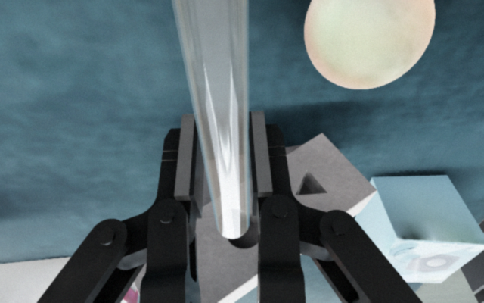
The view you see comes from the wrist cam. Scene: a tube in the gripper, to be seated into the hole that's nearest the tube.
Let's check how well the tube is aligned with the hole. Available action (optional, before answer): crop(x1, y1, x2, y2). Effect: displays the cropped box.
crop(170, 140, 290, 260)
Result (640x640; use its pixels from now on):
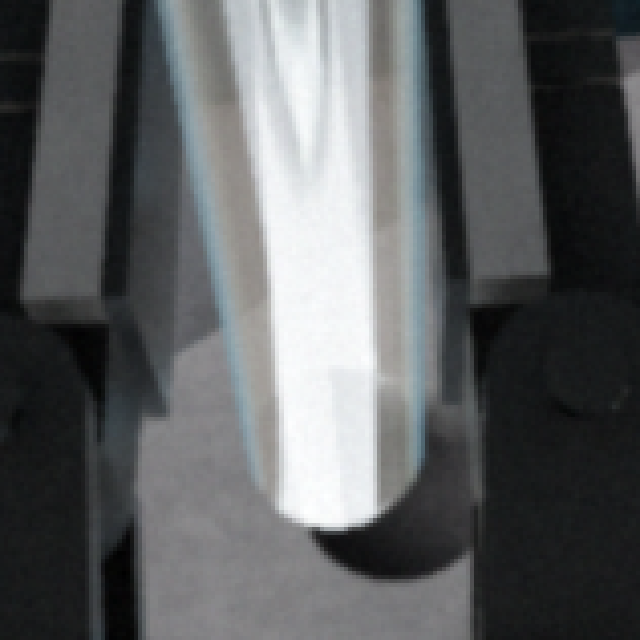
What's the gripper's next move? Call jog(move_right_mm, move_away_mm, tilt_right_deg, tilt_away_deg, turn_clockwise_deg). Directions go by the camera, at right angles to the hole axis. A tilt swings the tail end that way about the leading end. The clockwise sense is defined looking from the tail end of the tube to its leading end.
jog(5.8, -3.0, -4, -7, 0)
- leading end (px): [335, 443]
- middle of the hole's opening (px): [396, 475]
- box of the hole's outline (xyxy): [293, 375, 500, 581]
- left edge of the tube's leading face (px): [248, 464]
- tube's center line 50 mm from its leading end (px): [311, 199]
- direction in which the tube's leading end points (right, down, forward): [0.02, 0.61, 0.79]
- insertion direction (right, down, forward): [0.06, 0.50, 0.87]
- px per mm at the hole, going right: 8.7
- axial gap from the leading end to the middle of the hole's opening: 7.8 mm
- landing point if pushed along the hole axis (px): [341, 464]
